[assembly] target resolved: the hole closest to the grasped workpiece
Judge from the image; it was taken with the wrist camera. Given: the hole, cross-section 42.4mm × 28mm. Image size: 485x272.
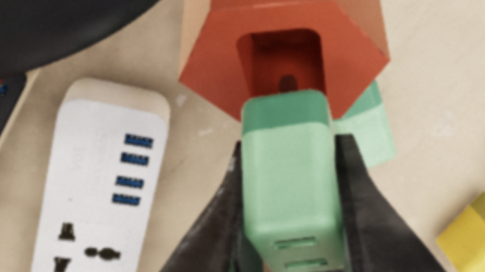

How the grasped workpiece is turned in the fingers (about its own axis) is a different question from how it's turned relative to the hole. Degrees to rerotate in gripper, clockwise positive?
+5°
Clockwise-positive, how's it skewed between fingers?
-5°
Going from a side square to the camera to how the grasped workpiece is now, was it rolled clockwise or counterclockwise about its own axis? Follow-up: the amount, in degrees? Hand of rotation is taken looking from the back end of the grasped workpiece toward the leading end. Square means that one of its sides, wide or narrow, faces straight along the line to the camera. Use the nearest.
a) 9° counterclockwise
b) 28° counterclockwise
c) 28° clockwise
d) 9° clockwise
a
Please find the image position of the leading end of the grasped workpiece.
(291, 86)
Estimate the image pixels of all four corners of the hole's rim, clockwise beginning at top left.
(232, 34), (319, 26), (327, 103), (254, 110)
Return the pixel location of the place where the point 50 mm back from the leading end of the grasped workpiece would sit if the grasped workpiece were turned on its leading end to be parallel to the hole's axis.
(297, 216)
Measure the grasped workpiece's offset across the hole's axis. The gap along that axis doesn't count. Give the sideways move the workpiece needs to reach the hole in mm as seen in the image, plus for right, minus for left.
-2.3 mm
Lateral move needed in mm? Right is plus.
-2.3 mm
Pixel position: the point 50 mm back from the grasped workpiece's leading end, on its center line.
(298, 217)
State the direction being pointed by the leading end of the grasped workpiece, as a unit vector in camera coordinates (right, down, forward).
[-0.08, -0.84, 0.53]
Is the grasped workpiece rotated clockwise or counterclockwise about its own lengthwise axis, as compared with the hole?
Counterclockwise
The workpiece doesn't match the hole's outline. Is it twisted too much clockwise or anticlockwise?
anticlockwise
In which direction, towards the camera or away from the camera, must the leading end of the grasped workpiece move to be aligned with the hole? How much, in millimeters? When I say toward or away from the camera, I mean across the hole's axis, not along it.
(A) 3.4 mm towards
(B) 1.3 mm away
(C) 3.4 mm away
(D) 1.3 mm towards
A
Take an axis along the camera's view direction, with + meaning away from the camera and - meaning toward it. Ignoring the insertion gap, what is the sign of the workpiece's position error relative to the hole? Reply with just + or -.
+
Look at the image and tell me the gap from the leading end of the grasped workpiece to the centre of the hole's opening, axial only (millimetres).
3.9 mm
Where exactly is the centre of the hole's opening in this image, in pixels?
(284, 72)
